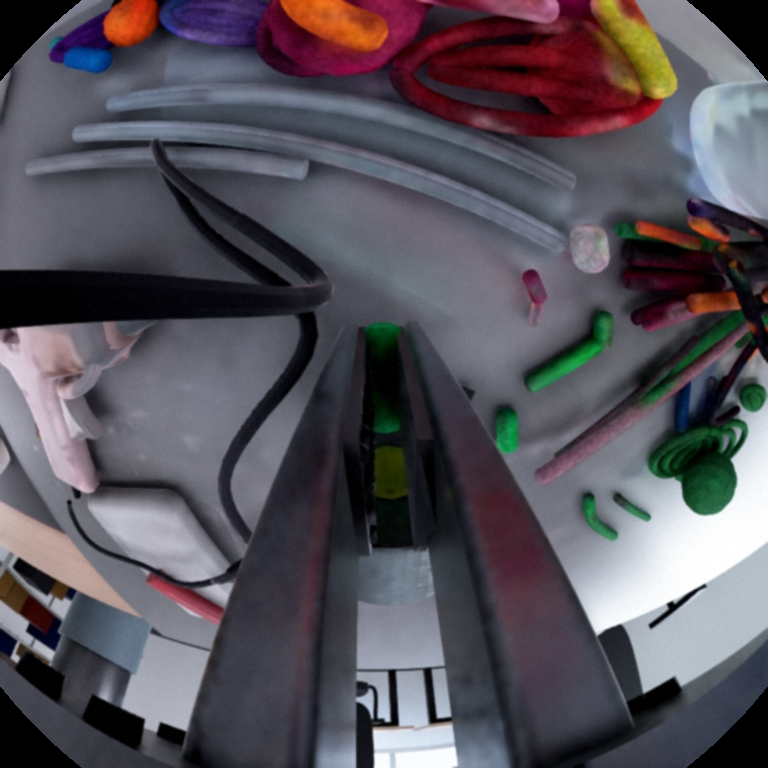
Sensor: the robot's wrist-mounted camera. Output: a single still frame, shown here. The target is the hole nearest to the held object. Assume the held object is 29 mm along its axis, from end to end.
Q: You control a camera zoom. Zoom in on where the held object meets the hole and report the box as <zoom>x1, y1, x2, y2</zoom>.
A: <zoom>240, 270, 480, 510</zoom>
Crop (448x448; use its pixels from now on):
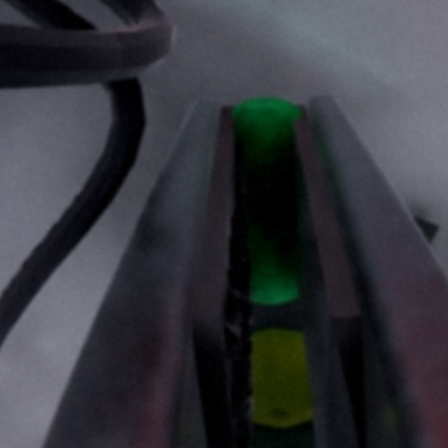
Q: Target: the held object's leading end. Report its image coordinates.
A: [272, 293]
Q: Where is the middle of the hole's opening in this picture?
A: [277, 373]
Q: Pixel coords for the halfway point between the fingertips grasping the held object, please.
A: [267, 185]
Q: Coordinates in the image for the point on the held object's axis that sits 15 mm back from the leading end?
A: [268, 199]
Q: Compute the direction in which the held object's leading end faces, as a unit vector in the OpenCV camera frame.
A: [0.04, 0.91, 0.41]
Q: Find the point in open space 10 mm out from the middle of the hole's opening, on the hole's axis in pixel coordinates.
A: [277, 318]
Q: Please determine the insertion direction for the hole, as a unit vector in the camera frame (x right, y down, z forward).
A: [0.01, 0.88, 0.48]
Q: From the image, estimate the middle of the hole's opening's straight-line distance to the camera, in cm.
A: 8.9 cm
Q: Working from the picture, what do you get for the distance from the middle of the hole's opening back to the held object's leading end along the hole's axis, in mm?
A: 6.7
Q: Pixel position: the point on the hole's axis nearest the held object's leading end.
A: [277, 337]
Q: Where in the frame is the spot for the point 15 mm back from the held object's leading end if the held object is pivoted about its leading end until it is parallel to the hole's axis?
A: [271, 203]
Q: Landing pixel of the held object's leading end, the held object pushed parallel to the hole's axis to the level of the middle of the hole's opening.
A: [272, 328]
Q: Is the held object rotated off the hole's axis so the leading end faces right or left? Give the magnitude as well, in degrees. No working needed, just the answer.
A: 2° right
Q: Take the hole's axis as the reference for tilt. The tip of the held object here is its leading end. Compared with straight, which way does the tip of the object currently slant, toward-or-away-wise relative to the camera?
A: Toward the camera
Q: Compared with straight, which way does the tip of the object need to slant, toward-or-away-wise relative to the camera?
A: Away from the camera
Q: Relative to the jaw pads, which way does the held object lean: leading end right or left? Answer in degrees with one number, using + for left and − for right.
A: 0
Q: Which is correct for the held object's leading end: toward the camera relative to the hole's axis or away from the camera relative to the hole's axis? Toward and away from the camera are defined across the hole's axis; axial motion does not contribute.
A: away
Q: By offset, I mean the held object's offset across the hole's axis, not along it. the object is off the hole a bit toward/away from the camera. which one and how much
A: away, 10.2 mm
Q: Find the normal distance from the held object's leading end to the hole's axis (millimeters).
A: 10.3
